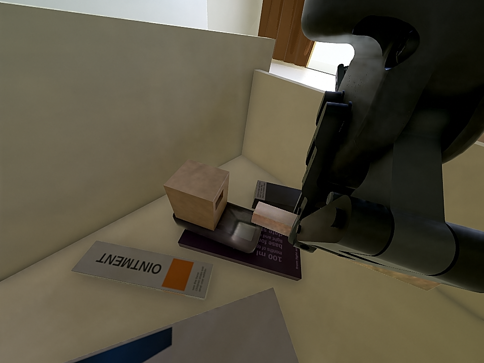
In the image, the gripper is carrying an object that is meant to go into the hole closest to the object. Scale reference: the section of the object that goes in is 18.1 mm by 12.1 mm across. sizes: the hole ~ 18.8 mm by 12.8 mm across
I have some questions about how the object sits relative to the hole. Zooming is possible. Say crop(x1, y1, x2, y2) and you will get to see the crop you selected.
crop(200, 150, 310, 260)
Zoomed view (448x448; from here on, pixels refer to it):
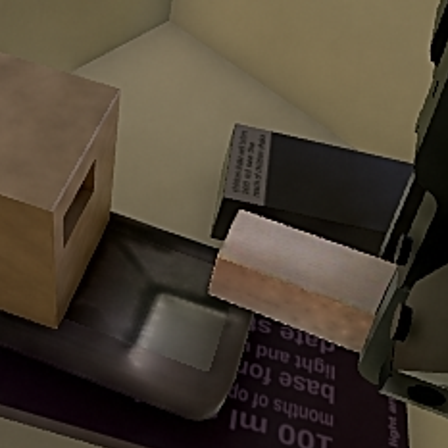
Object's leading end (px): [223, 249]
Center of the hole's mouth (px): [79, 203]
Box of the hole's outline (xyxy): [62, 157, 95, 249]
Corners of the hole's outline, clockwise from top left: [95, 157], [94, 190], [63, 249], [62, 218]
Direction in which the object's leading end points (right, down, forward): [-0.92, -0.31, 0.23]
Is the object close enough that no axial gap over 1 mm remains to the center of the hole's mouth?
No
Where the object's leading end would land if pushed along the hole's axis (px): [80, 202]
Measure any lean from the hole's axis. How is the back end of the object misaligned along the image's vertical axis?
Tilted down
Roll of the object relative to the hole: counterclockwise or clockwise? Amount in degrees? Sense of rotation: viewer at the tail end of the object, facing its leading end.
Clockwise, 12.4 deg
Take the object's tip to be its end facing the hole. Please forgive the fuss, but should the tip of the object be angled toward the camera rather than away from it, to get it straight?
Yes
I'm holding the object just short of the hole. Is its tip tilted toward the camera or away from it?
Away from the camera.
